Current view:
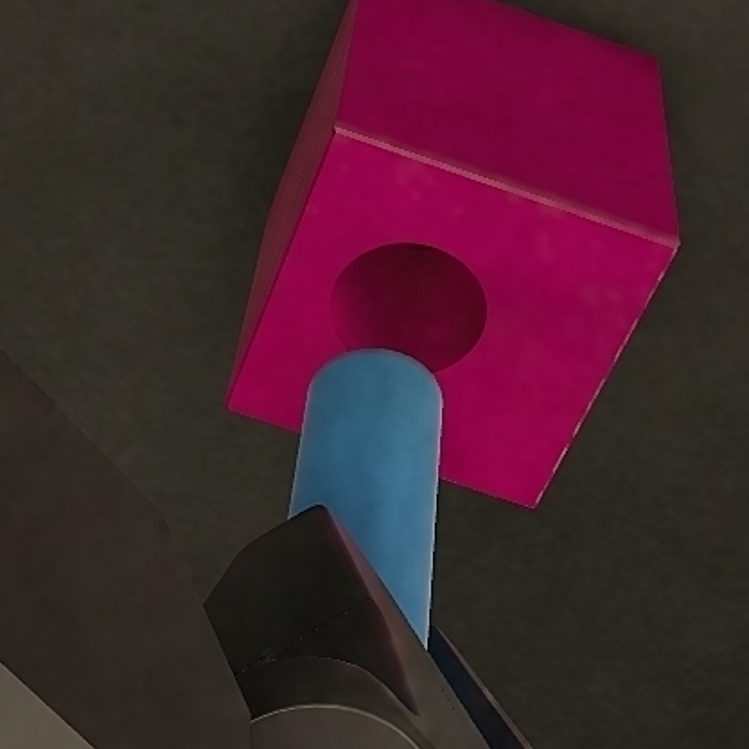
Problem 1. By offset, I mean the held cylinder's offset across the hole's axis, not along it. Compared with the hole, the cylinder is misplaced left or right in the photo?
Left

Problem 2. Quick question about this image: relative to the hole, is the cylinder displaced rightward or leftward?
It's displaced leftward.

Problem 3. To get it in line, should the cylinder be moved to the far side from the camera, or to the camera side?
To the far side from the camera, 3 mm.

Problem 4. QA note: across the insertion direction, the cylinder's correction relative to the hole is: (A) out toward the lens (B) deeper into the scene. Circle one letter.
B

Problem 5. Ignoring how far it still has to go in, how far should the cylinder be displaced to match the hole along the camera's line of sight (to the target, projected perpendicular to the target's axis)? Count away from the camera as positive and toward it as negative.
+3 mm
